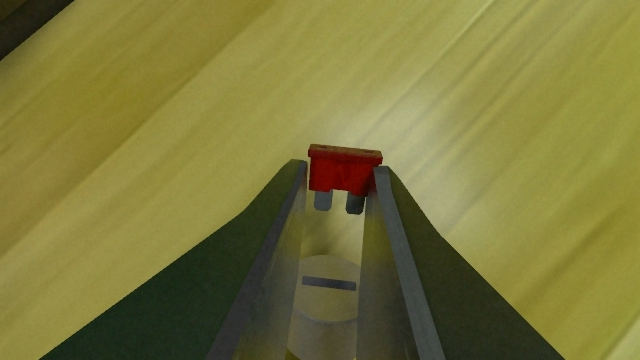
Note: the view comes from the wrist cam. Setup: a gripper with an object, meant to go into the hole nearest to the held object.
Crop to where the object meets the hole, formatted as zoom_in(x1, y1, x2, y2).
zoom_in(160, 100, 410, 350)
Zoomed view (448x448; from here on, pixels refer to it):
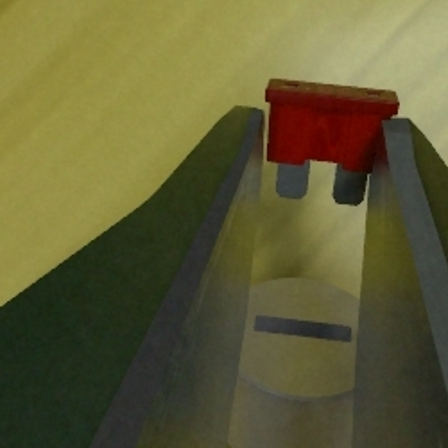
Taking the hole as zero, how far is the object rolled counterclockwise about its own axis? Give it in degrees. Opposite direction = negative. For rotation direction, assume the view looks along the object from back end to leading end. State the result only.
-1
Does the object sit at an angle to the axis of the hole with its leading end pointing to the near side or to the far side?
Far side
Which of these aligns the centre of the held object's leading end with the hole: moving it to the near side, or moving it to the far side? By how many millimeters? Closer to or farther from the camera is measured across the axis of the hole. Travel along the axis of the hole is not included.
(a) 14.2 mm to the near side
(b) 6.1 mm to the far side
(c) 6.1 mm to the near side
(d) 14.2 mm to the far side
b
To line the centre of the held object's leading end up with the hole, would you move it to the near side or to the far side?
Far side
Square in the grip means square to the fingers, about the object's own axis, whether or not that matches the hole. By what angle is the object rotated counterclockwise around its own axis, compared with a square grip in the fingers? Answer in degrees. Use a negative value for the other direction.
0
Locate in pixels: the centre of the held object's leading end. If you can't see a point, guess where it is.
(318, 200)
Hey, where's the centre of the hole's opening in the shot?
(302, 328)
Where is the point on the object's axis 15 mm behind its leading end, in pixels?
(329, 117)
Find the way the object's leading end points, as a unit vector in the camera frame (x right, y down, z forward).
[-0.08, 0.89, 0.44]
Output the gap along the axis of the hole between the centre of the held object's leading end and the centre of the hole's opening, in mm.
31.8 mm
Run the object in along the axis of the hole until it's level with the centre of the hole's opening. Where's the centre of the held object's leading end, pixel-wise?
(300, 351)
